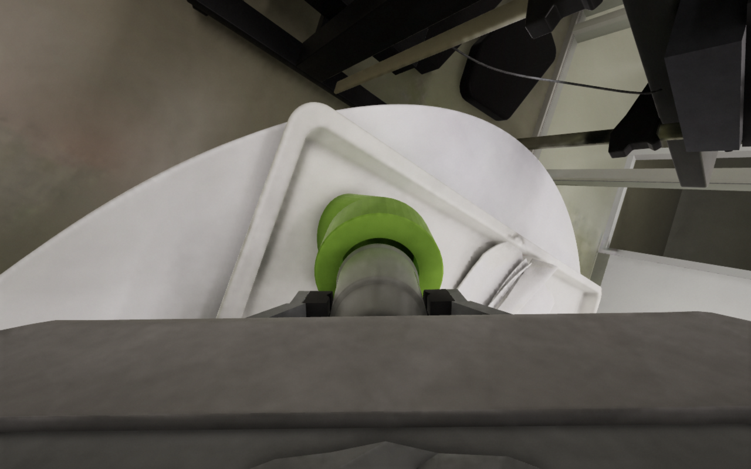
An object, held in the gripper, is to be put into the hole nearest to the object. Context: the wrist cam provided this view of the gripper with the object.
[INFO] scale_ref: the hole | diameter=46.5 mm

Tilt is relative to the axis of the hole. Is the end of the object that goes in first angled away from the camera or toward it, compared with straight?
away
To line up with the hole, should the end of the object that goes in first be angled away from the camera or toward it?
toward
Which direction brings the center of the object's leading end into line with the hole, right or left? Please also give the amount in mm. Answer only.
Right, 0.9 mm
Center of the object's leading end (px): (377, 283)
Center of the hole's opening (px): (378, 275)
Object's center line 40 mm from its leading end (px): (378, 313)
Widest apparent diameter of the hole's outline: 80 px
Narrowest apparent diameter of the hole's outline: 71 px
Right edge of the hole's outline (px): (419, 273)
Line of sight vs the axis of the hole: 29°
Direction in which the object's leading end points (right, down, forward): [0.00, -0.16, 0.99]
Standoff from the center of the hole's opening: 6.9 mm
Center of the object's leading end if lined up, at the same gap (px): (379, 281)
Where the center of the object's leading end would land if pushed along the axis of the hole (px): (377, 277)
